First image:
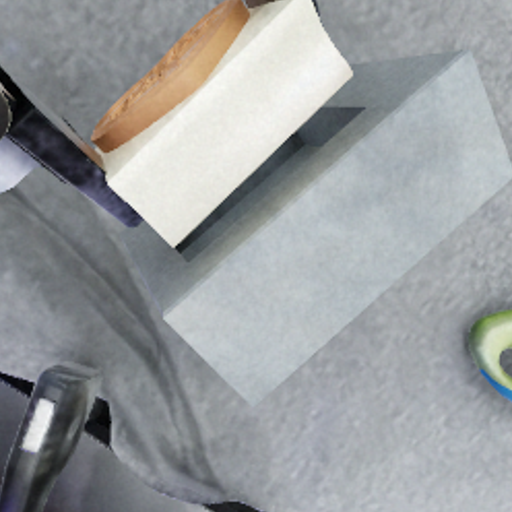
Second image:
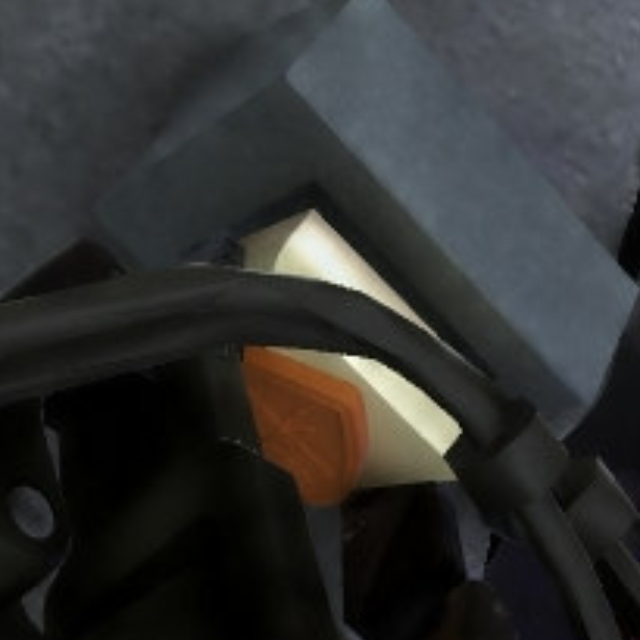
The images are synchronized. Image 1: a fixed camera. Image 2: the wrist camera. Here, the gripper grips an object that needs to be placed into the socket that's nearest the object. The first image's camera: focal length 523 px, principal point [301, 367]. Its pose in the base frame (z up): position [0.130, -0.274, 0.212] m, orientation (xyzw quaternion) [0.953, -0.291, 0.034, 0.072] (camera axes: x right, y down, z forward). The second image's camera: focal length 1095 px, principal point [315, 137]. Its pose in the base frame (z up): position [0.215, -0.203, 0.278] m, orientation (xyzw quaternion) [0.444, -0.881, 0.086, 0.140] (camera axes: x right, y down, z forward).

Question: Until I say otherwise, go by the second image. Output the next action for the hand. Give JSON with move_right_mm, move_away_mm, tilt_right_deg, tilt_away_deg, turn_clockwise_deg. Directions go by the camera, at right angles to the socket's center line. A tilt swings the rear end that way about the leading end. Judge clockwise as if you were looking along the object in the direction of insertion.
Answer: {"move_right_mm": -0.9, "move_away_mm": 3.8, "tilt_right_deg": -4, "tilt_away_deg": 0, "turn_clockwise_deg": -3}
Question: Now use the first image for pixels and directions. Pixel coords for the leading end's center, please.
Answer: [231, 147]
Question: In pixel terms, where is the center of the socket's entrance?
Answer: [242, 171]
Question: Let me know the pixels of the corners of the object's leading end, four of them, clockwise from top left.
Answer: [144, 199], [274, 72], [355, 74], [173, 249]
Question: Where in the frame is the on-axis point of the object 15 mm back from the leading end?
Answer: [188, 94]
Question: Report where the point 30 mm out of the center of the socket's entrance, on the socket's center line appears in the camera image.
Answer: [163, 60]
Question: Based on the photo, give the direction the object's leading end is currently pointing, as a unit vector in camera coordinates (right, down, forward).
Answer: [0.58, 0.57, 0.59]
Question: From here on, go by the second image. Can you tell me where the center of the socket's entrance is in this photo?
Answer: [327, 312]
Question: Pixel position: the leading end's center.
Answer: [320, 332]
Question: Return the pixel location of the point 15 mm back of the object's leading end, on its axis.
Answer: [286, 393]
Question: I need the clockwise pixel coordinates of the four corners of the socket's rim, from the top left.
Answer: [176, 254], [314, 178], [501, 379], [338, 420]
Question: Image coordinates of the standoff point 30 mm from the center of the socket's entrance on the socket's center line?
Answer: [250, 428]
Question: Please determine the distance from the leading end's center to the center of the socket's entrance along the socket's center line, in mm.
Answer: 7
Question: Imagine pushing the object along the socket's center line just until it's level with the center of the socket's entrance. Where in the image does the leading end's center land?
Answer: [337, 306]
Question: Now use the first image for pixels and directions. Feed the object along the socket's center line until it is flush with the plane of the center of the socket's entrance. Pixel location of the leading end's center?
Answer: [248, 172]
